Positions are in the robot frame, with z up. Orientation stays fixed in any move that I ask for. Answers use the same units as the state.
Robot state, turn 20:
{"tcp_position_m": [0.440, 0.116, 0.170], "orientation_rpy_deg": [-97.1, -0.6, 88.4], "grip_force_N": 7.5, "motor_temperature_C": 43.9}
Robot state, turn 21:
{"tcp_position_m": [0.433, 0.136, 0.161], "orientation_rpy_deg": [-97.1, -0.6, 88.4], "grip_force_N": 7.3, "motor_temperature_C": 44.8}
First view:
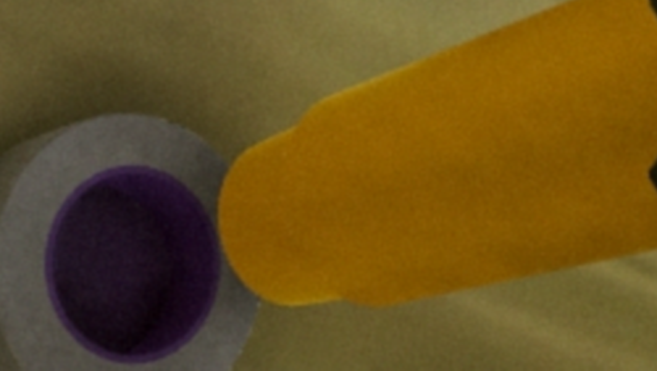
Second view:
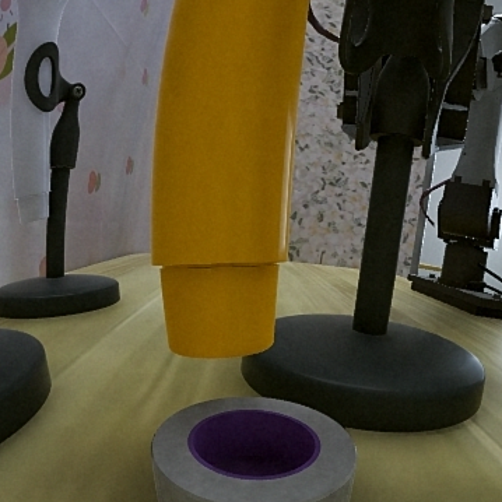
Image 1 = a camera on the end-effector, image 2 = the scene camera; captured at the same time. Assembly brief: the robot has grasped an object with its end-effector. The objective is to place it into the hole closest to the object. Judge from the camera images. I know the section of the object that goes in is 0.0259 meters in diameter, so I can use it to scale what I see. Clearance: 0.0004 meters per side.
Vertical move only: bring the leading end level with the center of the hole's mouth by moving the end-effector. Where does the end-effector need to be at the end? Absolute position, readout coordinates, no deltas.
[0.433, 0.136, 0.144]
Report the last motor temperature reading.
44.8 C
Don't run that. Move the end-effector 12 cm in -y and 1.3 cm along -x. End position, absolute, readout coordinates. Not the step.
[0.420, 0.016, 0.161]
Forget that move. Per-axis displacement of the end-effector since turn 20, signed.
[-0.007, 0.020, -0.009]
